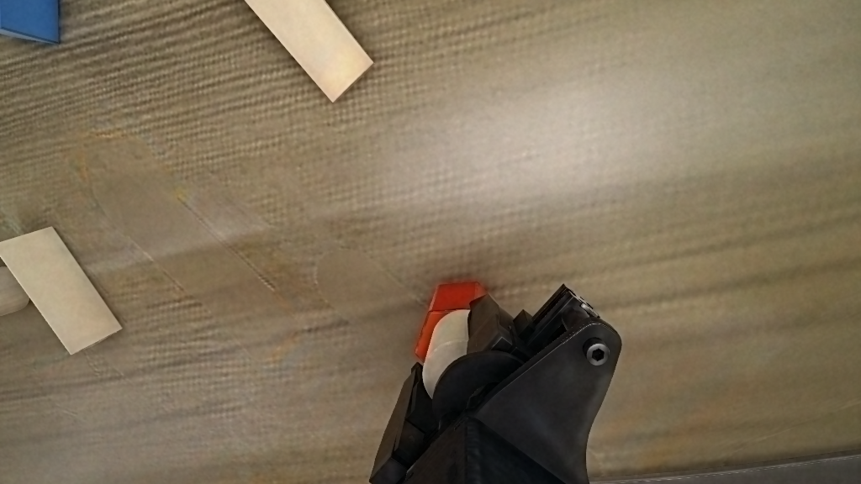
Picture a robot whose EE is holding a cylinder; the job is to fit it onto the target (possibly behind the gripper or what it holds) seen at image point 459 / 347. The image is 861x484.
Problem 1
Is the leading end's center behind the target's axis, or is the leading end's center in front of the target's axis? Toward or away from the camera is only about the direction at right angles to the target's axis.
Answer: In front
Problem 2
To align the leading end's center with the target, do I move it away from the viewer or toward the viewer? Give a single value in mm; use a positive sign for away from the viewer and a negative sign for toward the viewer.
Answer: 8.1
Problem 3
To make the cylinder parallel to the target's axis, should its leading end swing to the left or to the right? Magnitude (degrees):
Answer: 0°
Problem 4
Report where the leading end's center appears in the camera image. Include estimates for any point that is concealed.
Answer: (466,341)
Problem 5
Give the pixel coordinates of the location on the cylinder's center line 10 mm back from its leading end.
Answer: (465,352)
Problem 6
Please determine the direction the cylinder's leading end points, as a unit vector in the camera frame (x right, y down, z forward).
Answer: [0.12, -0.20, 0.97]
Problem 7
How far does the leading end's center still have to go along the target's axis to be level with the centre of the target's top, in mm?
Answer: 10.2 mm
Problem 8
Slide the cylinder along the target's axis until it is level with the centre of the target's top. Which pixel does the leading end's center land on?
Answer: (467,332)
